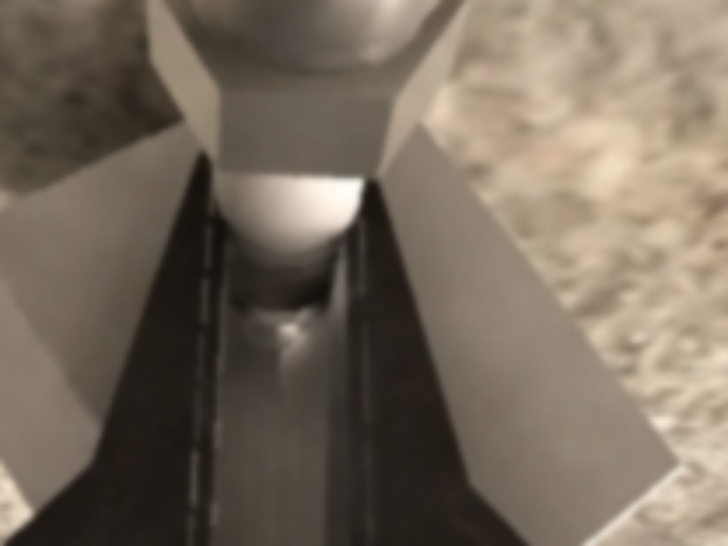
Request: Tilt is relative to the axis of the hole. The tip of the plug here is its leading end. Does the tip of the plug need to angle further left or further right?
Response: Further left

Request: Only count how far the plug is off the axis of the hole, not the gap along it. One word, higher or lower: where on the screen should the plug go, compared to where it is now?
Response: lower

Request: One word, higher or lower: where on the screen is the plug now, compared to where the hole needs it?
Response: higher

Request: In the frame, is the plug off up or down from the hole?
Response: up

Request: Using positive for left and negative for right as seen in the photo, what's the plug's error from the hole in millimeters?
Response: +8.7 mm
